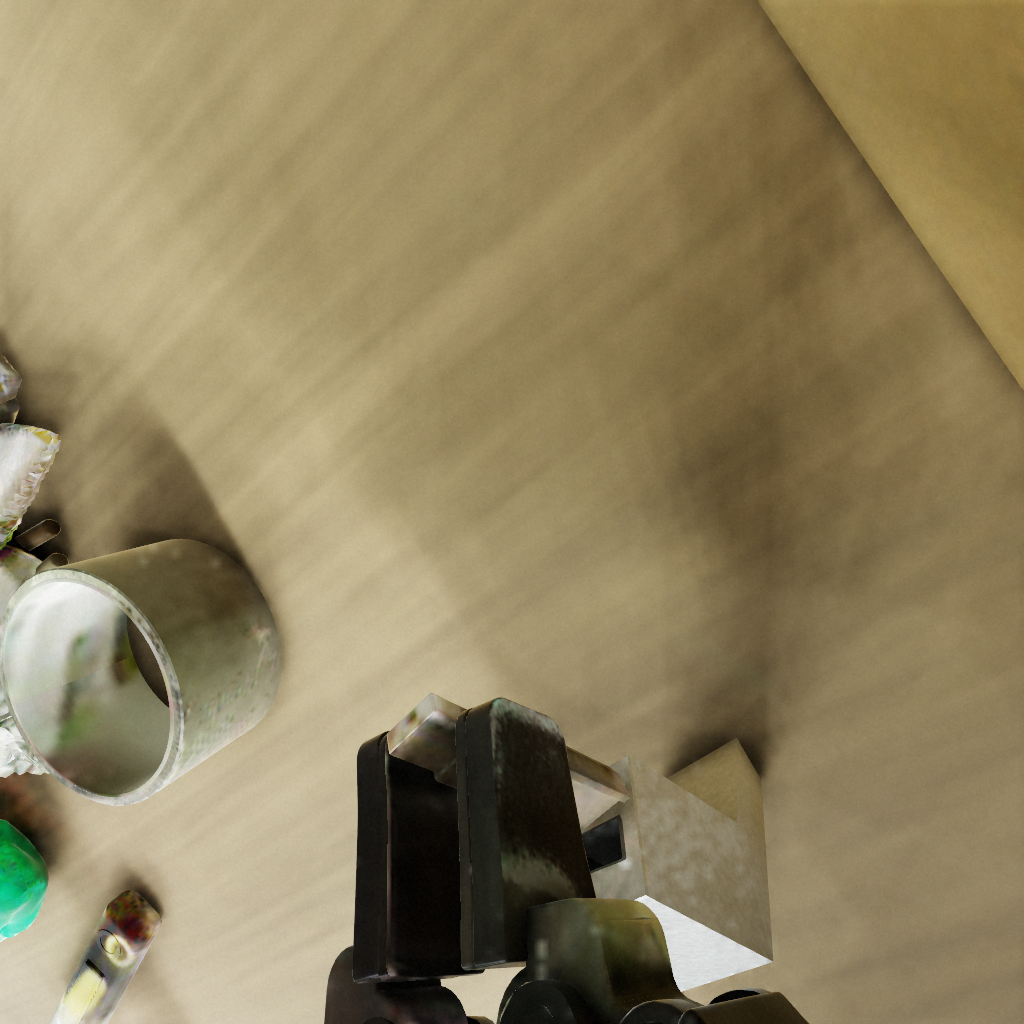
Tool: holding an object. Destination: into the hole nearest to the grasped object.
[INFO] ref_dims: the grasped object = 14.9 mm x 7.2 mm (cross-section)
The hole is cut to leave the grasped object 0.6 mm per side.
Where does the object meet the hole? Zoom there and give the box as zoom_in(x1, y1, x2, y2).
zoom_in(360, 520, 740, 900)
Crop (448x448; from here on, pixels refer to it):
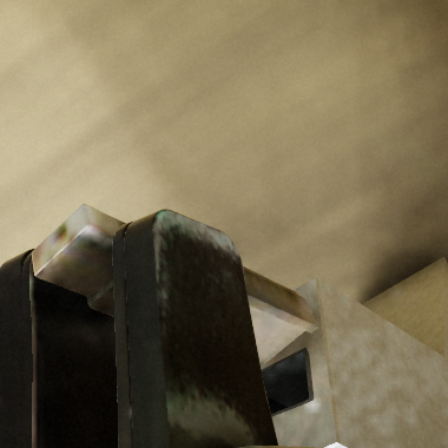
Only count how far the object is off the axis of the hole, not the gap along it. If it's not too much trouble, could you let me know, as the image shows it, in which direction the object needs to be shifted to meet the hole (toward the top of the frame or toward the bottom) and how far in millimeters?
Toward the bottom of the frame, 9.0 mm
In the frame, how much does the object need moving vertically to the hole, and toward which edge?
9.0 mm, toward the bottom edge
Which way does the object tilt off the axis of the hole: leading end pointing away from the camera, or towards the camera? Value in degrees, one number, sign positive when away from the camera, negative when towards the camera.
11
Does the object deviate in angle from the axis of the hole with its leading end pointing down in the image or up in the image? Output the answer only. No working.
up
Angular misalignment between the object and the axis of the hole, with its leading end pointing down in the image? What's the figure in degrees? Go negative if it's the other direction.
-5
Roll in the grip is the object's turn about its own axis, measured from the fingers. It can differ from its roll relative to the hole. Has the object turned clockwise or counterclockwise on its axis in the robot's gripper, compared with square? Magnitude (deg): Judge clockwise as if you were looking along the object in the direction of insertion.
16 deg counterclockwise
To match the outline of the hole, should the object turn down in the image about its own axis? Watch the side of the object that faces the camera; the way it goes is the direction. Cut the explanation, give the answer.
yes
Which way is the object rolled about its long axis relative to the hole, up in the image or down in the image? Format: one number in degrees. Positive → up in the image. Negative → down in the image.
14
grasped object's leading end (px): (281, 334)
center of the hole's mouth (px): (273, 390)
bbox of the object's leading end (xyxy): [246, 294, 319, 370]
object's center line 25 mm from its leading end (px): (190, 295)
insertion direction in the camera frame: [0.74, 0.57, 0.37]
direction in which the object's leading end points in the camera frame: [0.67, 0.50, 0.55]
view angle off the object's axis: 38 deg
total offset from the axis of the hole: 9.0 mm
